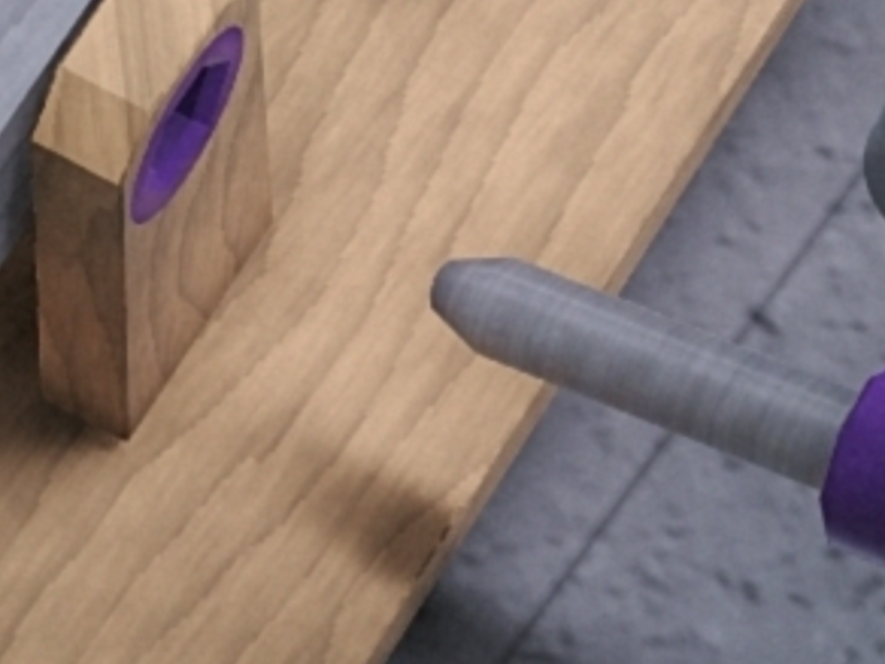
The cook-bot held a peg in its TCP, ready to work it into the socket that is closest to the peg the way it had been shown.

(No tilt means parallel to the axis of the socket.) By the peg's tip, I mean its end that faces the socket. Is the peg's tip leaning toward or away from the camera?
It's leaning away from the camera.
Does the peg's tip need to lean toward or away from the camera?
It needs to lean toward the camera.
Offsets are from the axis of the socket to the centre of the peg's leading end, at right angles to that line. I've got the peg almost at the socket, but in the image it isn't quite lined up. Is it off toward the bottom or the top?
bottom
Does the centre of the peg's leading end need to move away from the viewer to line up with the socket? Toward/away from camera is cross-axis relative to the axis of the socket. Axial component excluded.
no
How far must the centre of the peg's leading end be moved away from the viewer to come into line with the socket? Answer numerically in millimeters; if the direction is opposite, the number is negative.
-8.2
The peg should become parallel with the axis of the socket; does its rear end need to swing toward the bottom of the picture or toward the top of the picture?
down
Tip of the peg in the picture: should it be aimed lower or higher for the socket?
higher
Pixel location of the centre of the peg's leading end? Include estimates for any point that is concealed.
x=440, y=283
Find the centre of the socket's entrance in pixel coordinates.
x=184, y=123
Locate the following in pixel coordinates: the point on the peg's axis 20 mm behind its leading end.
x=670, y=374
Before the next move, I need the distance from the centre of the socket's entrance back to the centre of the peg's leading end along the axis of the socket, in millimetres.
21.7 mm
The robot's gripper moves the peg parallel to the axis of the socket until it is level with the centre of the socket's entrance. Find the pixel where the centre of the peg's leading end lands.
x=196, y=154
